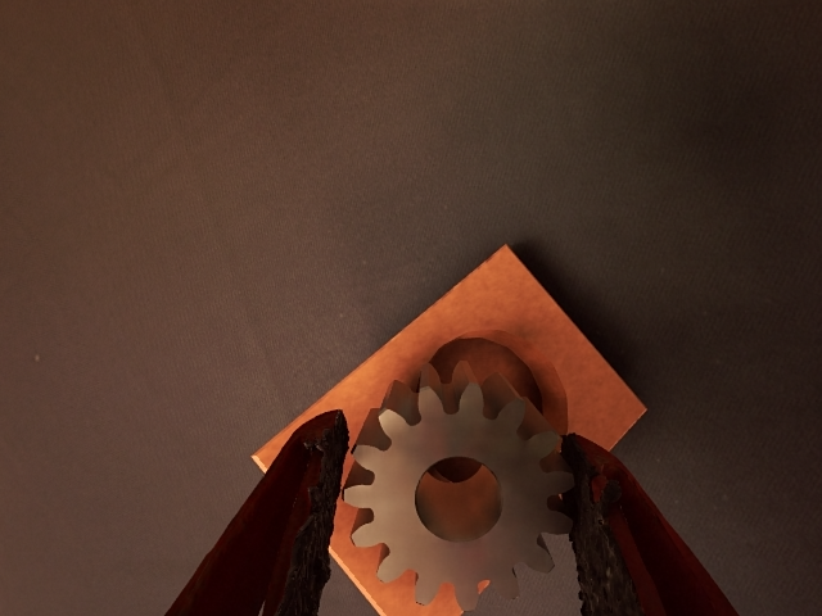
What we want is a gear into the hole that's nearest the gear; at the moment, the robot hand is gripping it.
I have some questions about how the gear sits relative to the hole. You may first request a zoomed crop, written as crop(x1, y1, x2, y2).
crop(170, 116, 670, 616)
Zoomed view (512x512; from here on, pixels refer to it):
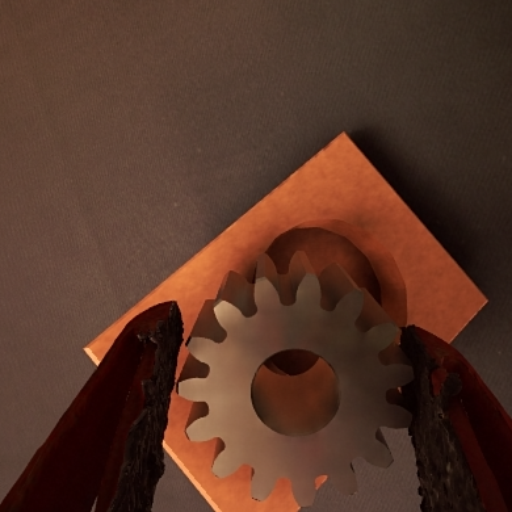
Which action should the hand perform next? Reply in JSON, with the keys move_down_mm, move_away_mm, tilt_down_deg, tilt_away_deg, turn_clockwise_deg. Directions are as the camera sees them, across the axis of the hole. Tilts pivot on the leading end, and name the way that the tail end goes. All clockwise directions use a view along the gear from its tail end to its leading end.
{"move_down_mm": -11.0, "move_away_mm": 13.4, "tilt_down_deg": -17, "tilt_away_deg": 11, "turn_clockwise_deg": 0}
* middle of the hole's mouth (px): (330, 301)
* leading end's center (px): (288, 342)
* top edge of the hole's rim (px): (338, 219)
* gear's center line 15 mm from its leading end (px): (292, 369)
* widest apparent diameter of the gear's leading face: 186 px
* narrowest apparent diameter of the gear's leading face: 181 px
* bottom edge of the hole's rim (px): (323, 389)
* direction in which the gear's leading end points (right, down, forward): [0.04, -0.06, 1.00]
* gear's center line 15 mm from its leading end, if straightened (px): (309, 348)
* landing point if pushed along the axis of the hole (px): (276, 338)
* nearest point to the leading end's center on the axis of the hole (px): (348, 301)
